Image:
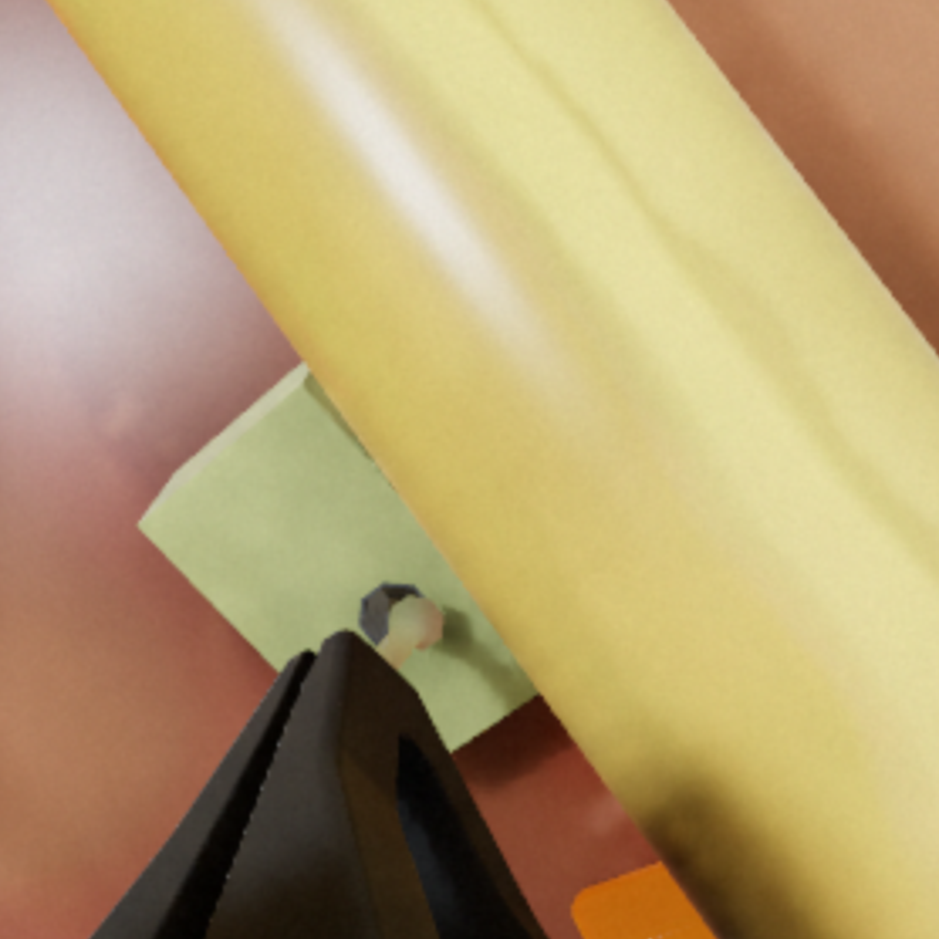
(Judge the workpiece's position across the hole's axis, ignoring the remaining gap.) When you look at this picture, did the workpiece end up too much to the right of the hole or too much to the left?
right
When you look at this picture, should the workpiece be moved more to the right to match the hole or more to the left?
left
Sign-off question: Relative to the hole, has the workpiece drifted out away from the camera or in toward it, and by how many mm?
In toward the camera, 1.7 mm
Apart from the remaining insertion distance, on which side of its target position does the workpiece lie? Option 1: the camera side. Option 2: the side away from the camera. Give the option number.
1
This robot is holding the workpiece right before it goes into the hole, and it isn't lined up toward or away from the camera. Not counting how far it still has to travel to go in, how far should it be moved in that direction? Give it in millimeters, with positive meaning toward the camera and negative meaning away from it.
-1.7 mm
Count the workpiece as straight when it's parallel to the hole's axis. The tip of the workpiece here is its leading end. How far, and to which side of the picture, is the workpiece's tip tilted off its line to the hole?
11° to the right
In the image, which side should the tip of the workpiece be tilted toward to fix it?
Left
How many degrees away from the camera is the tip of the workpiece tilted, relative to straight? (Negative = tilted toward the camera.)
7°
